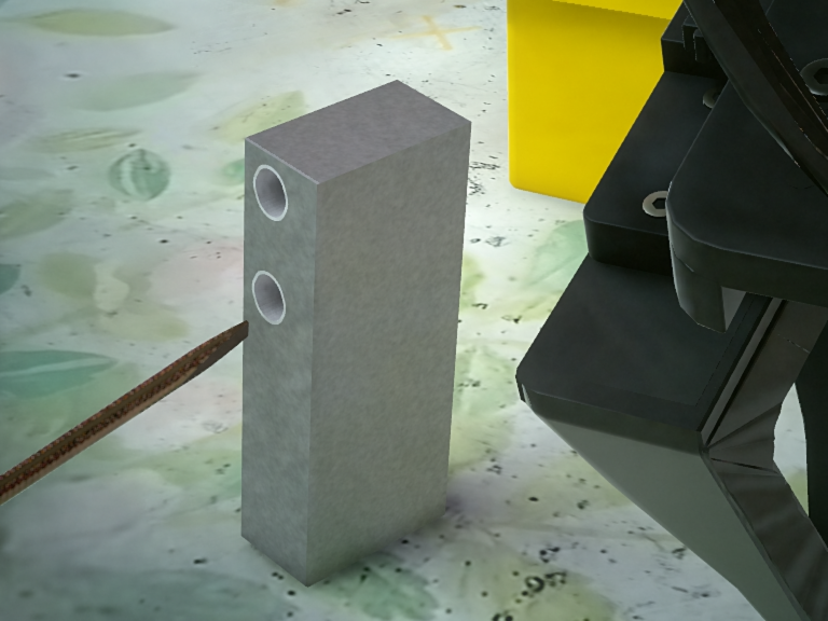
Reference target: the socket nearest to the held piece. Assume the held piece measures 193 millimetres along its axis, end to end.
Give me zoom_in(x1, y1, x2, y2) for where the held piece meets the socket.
zoom_in(100, 210, 310, 420)
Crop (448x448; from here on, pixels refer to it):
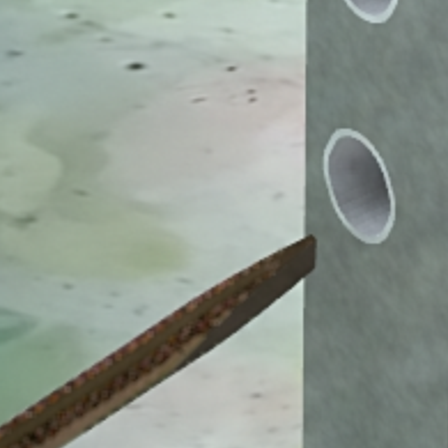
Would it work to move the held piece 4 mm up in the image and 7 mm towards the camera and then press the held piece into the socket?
Not yet. Swing the held piece's tail end 9 degrees up in the image and 8 degrees towards the camera, pivoting on its leading end. Then make that move, and push it straight in.
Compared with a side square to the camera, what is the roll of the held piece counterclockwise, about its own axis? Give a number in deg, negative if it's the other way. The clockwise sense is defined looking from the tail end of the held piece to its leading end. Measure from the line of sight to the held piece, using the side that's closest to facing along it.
29
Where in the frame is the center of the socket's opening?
[359, 186]
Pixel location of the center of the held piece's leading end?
[313, 251]
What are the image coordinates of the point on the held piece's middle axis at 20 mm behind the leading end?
[159, 352]
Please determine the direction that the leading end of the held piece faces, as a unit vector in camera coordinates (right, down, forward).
[0.74, -0.51, 0.44]
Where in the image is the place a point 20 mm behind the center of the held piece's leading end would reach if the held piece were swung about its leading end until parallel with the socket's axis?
[156, 320]
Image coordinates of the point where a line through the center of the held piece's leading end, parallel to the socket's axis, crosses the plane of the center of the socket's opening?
[341, 238]
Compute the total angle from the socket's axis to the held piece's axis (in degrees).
12
